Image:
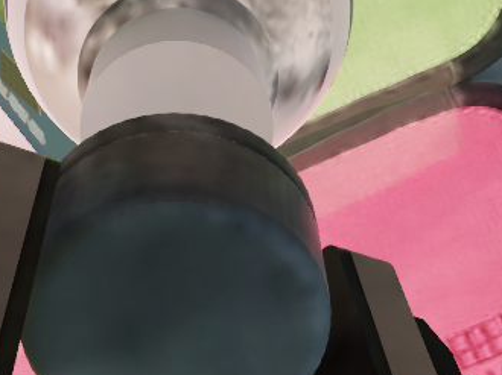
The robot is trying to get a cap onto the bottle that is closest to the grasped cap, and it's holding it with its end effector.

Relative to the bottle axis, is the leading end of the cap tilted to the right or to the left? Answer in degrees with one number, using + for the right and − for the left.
-0.6
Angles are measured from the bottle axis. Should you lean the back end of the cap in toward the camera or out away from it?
toward
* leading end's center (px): (174, 238)
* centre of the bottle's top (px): (176, 133)
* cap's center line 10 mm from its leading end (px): (174, 290)
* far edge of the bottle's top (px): (175, 218)
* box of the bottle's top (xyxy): [79, 39, 272, 217]
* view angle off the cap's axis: 32.4 degrees
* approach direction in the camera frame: [-0.01, -0.44, 0.90]
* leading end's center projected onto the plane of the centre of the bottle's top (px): (176, 132)
